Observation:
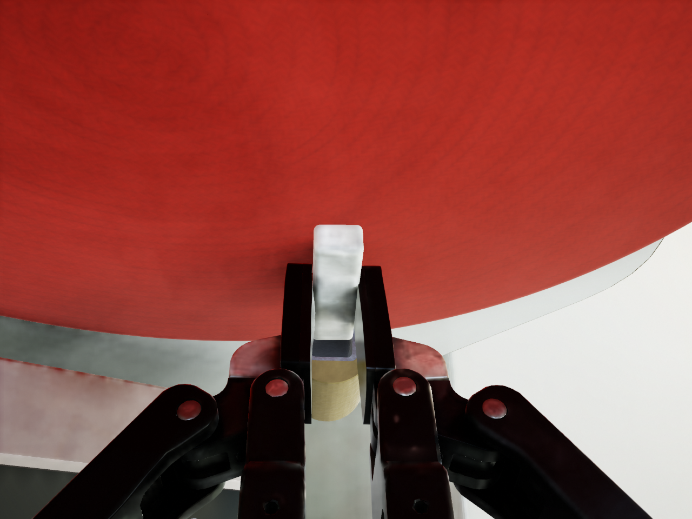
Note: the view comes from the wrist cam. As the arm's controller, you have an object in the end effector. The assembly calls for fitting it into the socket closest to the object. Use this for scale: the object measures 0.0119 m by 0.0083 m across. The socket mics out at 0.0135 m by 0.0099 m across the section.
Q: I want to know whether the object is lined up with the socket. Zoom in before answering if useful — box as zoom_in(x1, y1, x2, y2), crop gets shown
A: zoom_in(230, 240, 410, 420)
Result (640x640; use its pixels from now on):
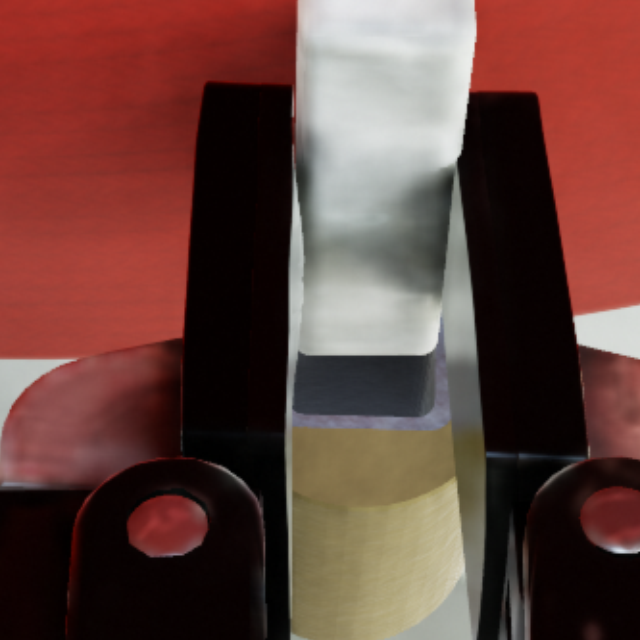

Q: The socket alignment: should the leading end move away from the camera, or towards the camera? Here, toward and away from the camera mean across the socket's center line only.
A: Away

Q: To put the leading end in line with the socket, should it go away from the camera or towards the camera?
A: Away

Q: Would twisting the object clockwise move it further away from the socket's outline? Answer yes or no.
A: No

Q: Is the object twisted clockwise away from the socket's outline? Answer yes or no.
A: No

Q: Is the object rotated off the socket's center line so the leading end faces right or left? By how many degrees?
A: 1 degree right

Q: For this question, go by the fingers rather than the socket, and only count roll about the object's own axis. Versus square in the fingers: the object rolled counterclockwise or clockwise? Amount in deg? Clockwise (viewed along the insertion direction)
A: 1 degree counterclockwise

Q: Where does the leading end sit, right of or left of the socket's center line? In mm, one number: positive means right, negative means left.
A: -0.2

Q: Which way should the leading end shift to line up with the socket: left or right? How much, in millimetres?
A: 0.2 mm right

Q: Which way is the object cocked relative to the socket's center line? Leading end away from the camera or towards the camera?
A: Towards

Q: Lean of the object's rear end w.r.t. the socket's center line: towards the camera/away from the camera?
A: Away
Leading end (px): [364, 316]
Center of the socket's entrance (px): [361, 364]
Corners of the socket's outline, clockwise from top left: [288, 311], [435, 315], [435, 417], [285, 414]
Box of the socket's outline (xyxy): [285, 311, 435, 417]
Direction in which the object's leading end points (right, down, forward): [-0.05, 0.55, 0.83]

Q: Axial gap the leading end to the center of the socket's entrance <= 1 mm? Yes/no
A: No
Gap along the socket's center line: 18.6 mm
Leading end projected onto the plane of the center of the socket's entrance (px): [356, 397]
